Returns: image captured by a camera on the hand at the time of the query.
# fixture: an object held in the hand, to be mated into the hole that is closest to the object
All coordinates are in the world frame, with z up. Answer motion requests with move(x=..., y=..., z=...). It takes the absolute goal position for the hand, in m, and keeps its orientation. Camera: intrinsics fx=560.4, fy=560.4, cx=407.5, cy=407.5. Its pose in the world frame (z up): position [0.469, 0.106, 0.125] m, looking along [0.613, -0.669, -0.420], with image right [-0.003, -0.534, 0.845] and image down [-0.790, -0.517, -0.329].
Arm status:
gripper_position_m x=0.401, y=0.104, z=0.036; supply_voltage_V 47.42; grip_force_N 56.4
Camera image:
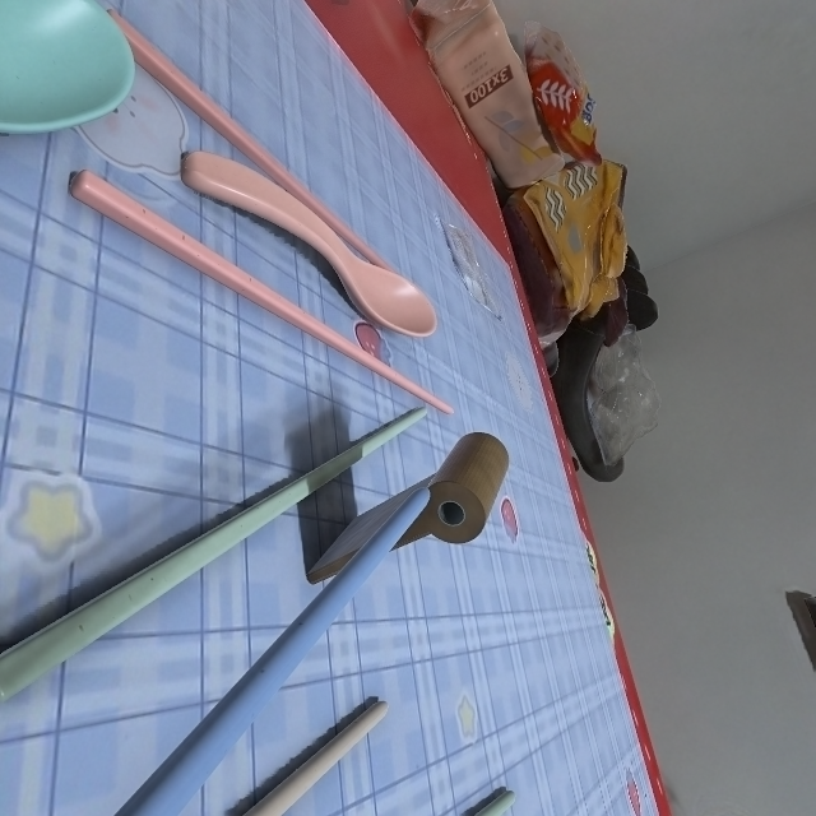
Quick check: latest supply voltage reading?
47.42 V
